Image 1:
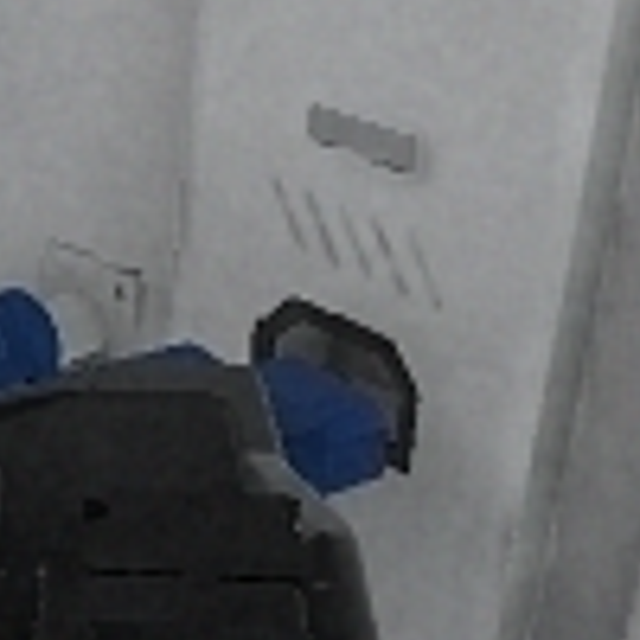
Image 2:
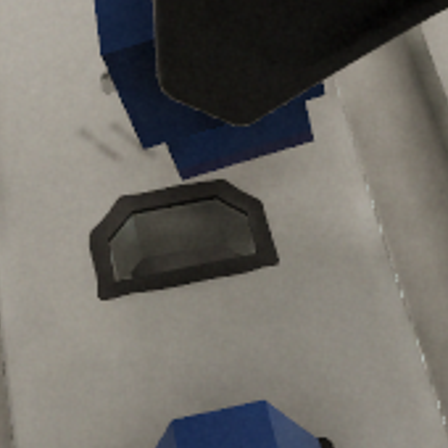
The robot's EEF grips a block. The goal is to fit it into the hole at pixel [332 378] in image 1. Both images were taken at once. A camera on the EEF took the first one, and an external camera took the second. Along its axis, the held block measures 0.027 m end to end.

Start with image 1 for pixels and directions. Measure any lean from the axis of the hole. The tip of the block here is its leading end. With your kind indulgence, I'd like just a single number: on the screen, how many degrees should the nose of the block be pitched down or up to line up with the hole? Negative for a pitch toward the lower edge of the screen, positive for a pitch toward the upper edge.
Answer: +6°
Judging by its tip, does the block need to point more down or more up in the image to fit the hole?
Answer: up
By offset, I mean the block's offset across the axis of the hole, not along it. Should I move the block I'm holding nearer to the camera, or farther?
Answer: I should move it farther.
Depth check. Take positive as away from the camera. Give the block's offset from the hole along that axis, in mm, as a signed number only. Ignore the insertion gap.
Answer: -9.6
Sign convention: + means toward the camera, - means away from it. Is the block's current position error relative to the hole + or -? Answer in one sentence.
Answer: The error is +.
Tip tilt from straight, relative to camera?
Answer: 8° toward the camera.
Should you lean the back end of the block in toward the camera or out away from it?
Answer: toward
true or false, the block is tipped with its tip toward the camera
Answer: true
